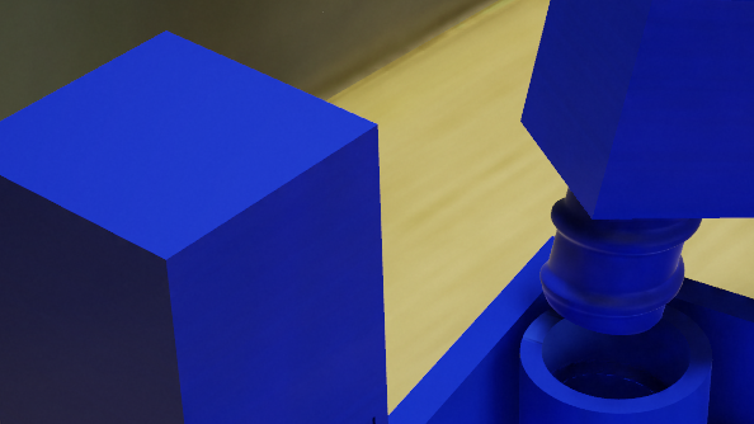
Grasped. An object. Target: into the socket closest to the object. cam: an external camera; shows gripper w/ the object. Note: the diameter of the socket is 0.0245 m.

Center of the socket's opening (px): [616, 351]
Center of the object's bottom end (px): [600, 301]
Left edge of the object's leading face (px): [539, 287]
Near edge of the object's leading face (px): [600, 334]
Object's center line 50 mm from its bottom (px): [679, 24]
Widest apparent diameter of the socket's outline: 149 px
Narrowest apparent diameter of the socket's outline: 91 px
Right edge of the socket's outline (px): [691, 355]
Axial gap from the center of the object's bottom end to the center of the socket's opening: 8.3 mm
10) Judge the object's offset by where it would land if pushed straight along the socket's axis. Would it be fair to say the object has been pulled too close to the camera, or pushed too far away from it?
pushed
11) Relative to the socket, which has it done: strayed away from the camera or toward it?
away
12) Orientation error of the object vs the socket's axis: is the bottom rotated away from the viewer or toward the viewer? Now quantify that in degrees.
Toward, 6 deg
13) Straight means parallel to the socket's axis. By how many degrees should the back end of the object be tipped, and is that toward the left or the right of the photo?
12°, toward the left.
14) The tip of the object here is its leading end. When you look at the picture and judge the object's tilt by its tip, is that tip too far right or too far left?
The tip is too far left.
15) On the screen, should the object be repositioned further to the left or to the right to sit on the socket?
It should be repositioned further to the right.
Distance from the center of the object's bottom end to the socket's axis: 3.9 mm
